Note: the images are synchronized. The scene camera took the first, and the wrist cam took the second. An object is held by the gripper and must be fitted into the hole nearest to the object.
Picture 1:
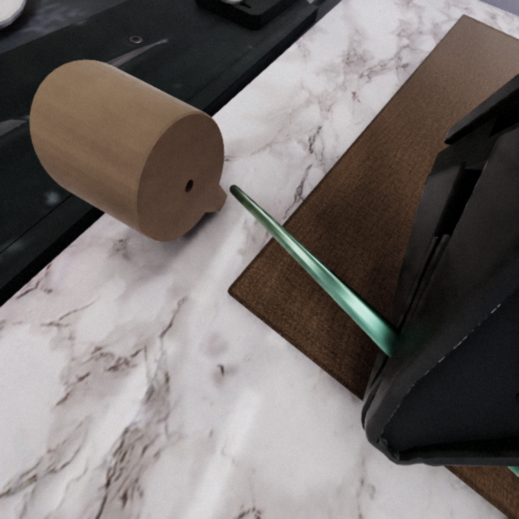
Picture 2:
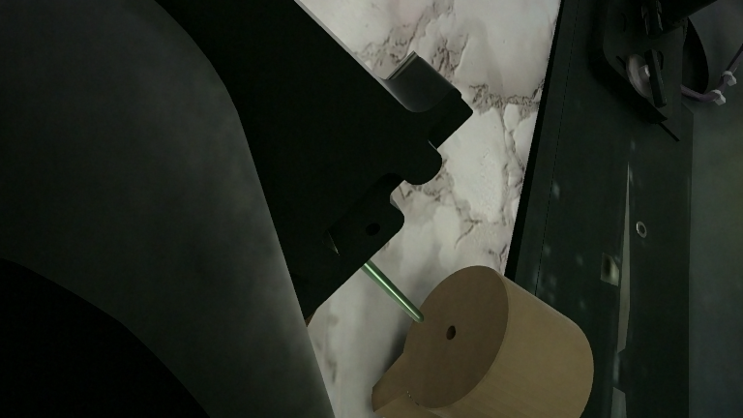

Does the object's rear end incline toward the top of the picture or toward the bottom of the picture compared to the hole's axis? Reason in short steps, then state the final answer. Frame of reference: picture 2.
Leading end at (422, 320)
10 mm back along its center line: (397, 297)
If it were straight, that would be at (395, 305)
The difference has a component of 8.0 px toward the top of the picture
At about 3.68 px/mm, that's 8.0 / 3.68 = 2.2 mm
Its rear end leans asin(2.2 / 10) = 13° that way, so its leading end points toward the bottom of the picture
=> up
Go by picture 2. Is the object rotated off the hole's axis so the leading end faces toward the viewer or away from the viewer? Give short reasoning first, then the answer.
If it were straight, the object would be seen about 58° from end-on
It's seen about 67° from end-on
Its rear end leans 67 - 58 = 9° away from the viewer, so its leading end points toward the viewer
=> toward
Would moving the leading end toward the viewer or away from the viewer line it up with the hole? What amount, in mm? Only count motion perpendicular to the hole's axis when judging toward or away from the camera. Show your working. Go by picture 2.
Picture 2: leading end at (422, 320), hole at (450, 332)
Picture 1: leading end at (230, 186), hole at (189, 186)
Let g be the gap along the axis, d the offset away from picture 2's camera, and s the offset downward in picture 2
s ≈ 1.0 mm
In picture 2 it looks 8.2 mm out along the axis: 0.82 g + 0.58 d = 8.2
In picture 1 it looks -6.5 mm across the axis (down is positive): 0.81 d - 0.58 s = -6.5
Solving: g = 15.2 mm, d = -7.3 mm
=> 7.3 mm away
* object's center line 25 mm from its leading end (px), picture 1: (285, 238)
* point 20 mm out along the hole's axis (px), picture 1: (237, 212)
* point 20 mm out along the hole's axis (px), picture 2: (400, 304)
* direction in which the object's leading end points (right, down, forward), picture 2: [0.71, 0.68, 0.18]
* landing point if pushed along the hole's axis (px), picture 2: (462, 343)
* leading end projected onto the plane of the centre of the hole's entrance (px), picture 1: (192, 166)
